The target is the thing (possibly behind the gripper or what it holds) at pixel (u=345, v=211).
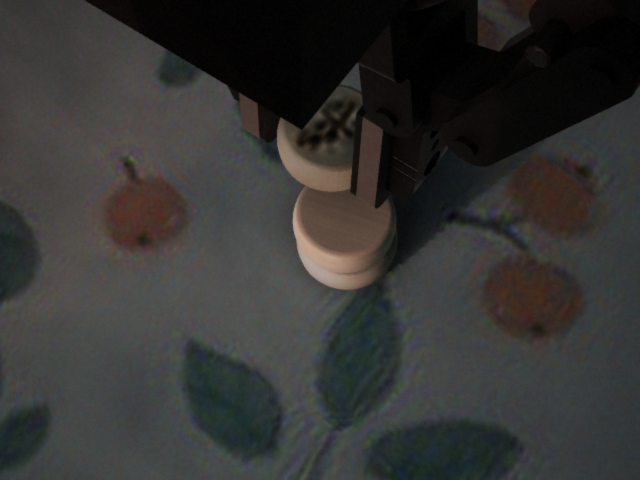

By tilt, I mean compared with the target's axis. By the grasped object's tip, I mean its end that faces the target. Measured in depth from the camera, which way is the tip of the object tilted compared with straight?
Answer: Toward the camera
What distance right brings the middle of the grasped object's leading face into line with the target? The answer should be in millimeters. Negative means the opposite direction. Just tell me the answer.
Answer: 4
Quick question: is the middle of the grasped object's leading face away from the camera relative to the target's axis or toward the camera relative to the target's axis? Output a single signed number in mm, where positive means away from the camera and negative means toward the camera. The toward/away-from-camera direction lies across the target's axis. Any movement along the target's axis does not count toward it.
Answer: 9
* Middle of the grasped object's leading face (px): (330, 148)
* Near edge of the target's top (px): (342, 257)
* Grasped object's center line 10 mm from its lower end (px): (332, 125)
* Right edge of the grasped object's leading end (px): (382, 152)
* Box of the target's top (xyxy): [295, 167, 395, 257]
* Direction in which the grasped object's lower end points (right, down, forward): [-0.03, 0.47, 0.88]
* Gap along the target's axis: 14 mm
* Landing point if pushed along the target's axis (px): (329, 177)
